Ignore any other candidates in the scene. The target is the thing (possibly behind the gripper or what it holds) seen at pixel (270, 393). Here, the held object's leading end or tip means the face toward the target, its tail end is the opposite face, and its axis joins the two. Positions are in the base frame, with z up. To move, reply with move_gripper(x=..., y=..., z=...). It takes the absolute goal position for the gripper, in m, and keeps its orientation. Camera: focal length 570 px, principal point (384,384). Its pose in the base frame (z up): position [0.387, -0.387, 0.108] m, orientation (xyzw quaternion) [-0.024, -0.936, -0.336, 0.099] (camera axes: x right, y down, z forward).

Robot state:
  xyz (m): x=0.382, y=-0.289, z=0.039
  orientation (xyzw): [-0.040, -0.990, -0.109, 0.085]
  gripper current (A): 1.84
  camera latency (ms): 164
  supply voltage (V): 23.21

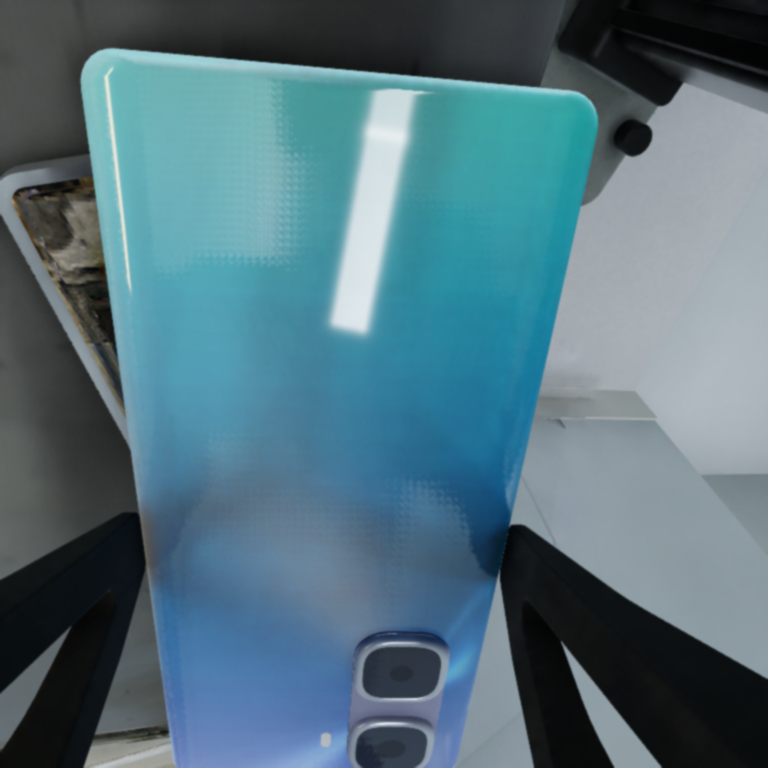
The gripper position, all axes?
x=0.382, y=-0.289, z=0.039
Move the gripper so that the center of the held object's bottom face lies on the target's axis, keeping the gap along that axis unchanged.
move_gripper(x=0.391, y=-0.301, z=0.039)
